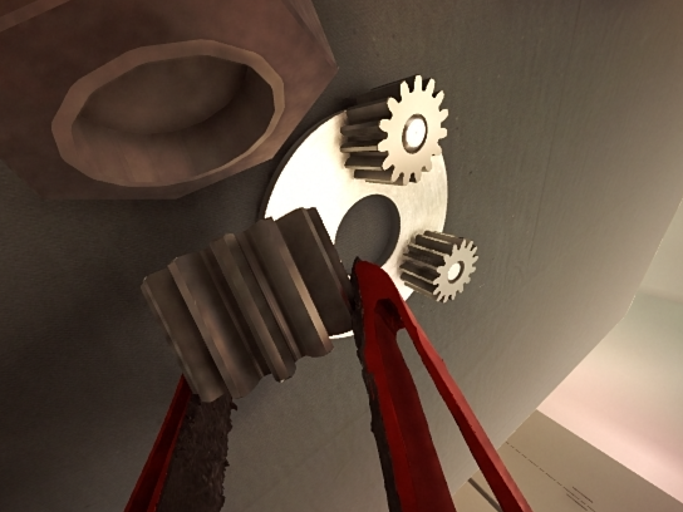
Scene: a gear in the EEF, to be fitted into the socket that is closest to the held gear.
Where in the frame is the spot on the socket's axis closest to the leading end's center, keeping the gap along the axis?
[233, 246]
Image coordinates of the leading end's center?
[233, 246]
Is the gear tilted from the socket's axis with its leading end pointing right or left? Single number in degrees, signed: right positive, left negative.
-3
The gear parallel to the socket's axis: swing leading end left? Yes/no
No
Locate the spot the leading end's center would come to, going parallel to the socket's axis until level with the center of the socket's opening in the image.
[188, 137]
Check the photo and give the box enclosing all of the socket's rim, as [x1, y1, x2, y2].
[71, 56, 274, 182]
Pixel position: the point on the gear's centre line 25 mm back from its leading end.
[278, 340]
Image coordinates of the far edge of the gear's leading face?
[236, 253]
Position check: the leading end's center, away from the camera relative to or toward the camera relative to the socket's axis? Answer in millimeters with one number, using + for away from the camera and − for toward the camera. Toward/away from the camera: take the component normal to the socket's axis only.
0
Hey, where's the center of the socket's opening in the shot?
[187, 137]
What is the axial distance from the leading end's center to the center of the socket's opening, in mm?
28 mm
